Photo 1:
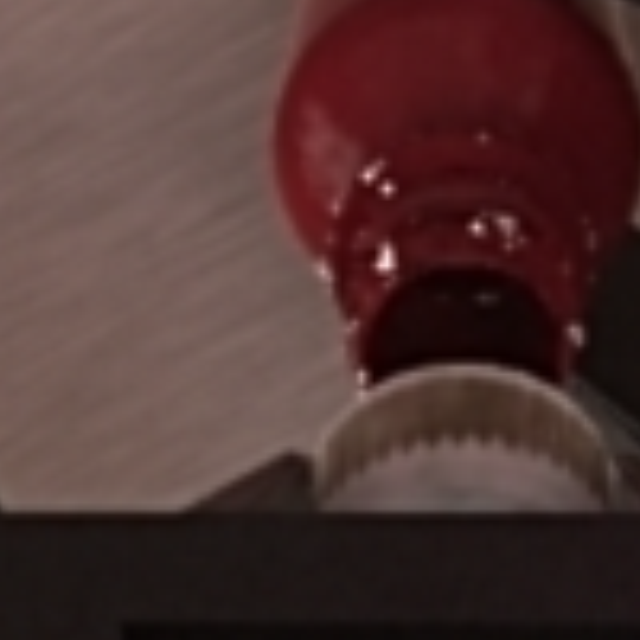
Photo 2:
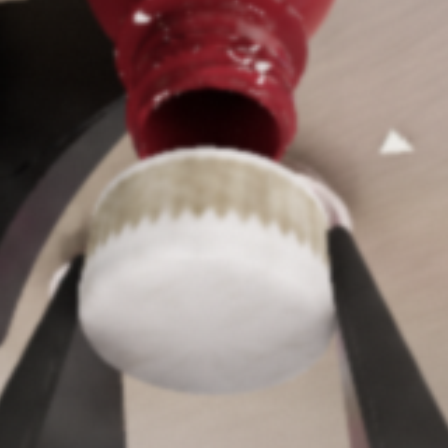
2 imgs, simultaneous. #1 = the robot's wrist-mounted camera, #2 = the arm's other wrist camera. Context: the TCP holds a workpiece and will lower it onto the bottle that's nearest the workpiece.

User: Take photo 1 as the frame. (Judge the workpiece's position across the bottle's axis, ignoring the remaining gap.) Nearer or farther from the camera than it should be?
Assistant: farther
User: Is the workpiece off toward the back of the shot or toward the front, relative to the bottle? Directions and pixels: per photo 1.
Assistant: Toward the back
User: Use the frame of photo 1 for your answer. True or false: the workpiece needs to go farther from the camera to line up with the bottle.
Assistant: False
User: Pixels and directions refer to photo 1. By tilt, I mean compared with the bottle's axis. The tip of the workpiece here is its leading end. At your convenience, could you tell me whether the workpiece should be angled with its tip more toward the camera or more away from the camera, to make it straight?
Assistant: Away
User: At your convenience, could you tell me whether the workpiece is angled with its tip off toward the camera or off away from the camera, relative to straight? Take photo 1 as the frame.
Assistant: Toward
